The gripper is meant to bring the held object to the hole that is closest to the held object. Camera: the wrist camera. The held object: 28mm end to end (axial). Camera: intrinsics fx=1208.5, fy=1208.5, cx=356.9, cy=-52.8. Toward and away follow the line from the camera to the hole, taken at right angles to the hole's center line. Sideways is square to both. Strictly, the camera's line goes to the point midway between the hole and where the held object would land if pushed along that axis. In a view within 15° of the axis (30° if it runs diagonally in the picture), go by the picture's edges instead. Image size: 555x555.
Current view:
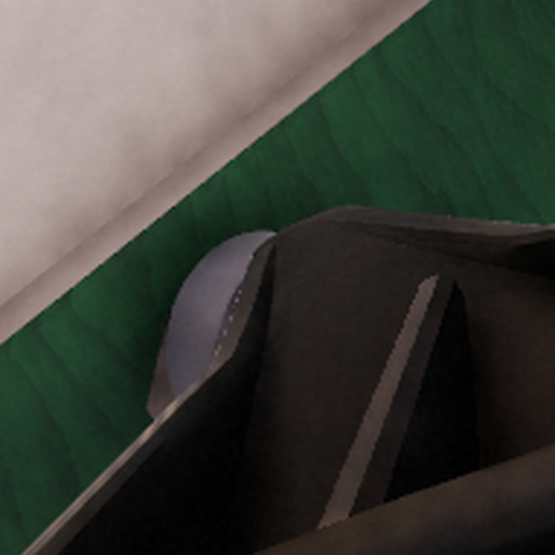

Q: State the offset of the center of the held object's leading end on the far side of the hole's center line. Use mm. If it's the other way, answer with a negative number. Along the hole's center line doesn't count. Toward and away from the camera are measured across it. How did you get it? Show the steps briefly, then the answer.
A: Leading end at (250, 334), hole at (257, 366)
Gap along the axis ≈ 2.2 mm
Pushed straight in, it lands at (240, 329)
Its miss has a component of 31.6 px toward the camera
Scale that way ≈ 6.15 px/mm
Offset = 31.6 / 6.15 = 5.1 mm
Answer: -5.1
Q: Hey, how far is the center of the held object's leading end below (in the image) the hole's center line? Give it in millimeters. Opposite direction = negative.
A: -3.0
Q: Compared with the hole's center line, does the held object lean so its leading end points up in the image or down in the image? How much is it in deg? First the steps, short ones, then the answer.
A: Leading end at (250, 334)
10 mm back along its center line: (297, 347)
If it were straight, that would be at (294, 357)
The difference has a component of 10.1 px up in the image
At about 8.65 px/mm, that's 10.1 / 8.65 = 1.2 mm
Its tail end leans asin(1.2 / 10) = 7° that way, so its leading end points down in the image
Answer: down, 7°
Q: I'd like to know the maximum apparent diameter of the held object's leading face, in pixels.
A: 214 px
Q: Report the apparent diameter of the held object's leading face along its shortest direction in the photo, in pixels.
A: 164 px
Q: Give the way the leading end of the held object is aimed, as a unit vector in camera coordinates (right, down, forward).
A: [-0.64, 0.08, 0.77]
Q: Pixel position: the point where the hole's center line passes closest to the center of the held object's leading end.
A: (266, 371)
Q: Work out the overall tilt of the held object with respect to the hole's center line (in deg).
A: 7°
